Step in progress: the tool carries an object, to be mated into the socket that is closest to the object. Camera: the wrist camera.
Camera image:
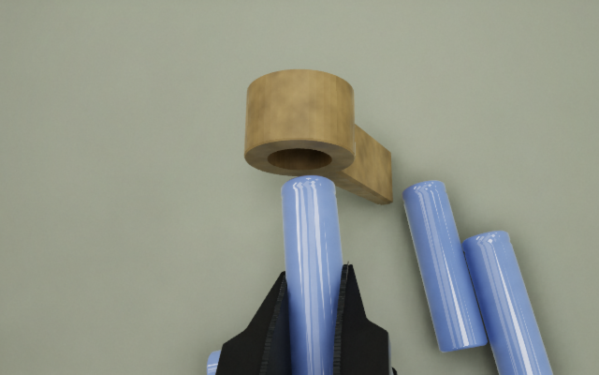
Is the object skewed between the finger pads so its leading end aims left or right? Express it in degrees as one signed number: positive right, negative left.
-1

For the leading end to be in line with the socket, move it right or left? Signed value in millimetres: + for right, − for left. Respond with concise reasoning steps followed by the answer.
Leading end at (307, 185), socket at (299, 159)
Gap along the axis ≈ 8.3 mm
Pushed straight in, it lands at (307, 162)
Its miss has a component of 8.3 px right
Scale that way ≈ 3.0 px/mm
Offset = 8.3 / 3.0 = 2.8 mm
So: -2.8

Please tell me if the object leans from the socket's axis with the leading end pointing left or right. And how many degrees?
left, 4°

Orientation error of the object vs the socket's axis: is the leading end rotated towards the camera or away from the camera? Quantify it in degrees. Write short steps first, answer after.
If it were straight, the object would be seen about 73° from end-on
It's seen about 65° from end-on
Its rear end leans 73 - 65 = 8° towards the camera, so its leading end points away from the camera
So: away, 8°
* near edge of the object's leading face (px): (307, 173)
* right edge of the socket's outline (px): (332, 160)
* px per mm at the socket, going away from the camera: 1.0
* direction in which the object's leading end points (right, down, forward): [-0.07, -0.90, 0.42]
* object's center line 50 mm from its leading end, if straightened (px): (306, 343)
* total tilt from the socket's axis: 10°
